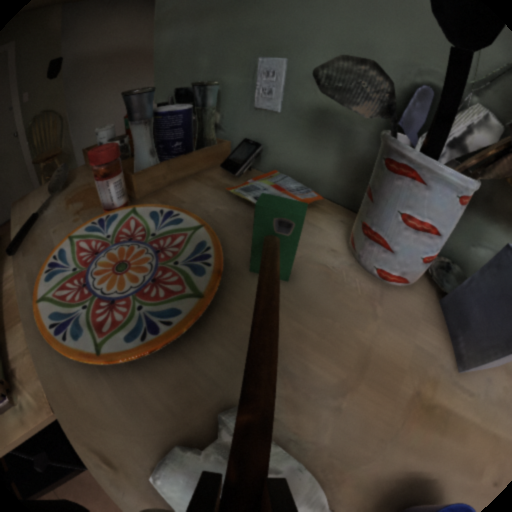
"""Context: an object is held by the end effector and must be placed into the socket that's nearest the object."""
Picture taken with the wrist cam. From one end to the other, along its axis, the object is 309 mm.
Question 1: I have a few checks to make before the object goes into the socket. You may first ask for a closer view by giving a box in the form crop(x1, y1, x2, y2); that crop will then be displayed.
crop(220, 210, 320, 310)
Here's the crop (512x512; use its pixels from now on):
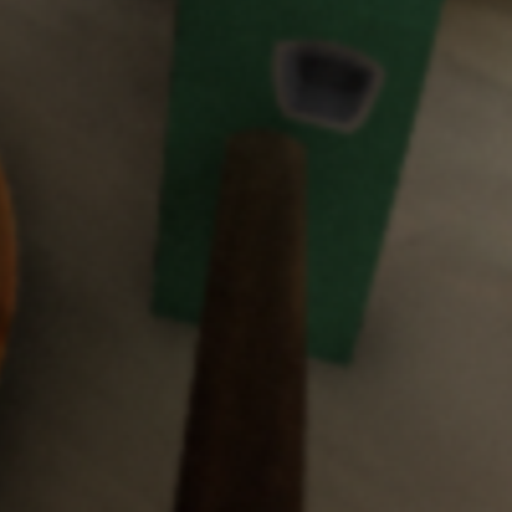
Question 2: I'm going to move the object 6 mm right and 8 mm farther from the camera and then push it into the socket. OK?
No. That move goes the wrong way. Tilt the object's rear end 8 degrees left and 13 degrees farther from the camera, pivoting on its leading end. Move the object 6 mm right and 8 mm closer to the camera. Then slide it straight in.
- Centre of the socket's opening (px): (324,84)
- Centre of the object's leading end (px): (263,158)
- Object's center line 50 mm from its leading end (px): (251,317)
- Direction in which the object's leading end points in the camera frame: [0.09, -0.53, 0.84]
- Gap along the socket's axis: 18 mm
